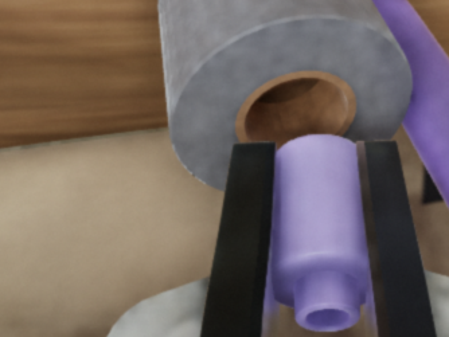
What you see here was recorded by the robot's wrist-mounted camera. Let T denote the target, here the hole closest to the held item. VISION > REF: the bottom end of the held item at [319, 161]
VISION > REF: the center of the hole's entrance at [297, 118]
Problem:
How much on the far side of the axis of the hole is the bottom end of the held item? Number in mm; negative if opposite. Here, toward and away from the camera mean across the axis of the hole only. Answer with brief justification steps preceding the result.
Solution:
Leading end at [319, 161], hole at [297, 118]
Gap along the axis ≈ 16.2 mm
Pushed straight in, it lands at [296, 97]
Its miss has a component of 20.1 px nearer to the camera
Scale that way ≈ 3.6 px/mm
Offset = 20.1 / 3.6 = 5.6 mm
Final answer: -5.6
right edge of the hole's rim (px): [347, 100]
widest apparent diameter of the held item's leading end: 94 px
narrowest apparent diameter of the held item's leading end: 57 px
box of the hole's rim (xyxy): [244, 77, 348, 154]
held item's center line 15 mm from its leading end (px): [322, 244]
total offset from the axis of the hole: 5.7 mm
